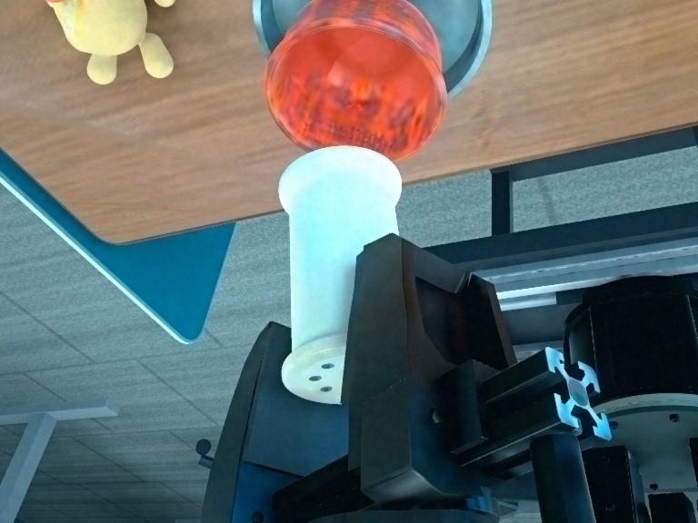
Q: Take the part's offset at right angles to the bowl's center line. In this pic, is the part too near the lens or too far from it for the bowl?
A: Too far
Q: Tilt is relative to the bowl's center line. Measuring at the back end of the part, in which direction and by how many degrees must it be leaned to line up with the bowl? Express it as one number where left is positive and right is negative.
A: +12°
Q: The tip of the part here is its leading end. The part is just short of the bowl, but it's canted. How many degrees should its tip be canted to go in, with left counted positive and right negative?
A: -12°
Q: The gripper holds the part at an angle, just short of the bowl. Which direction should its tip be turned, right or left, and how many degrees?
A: Right, 12 degrees
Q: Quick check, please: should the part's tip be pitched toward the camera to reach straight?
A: No
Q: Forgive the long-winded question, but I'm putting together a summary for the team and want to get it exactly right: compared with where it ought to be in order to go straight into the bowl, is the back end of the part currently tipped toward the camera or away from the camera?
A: Away
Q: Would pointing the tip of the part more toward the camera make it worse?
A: Yes
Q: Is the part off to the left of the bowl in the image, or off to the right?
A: It's off to the right.
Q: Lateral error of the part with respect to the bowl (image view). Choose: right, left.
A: Right
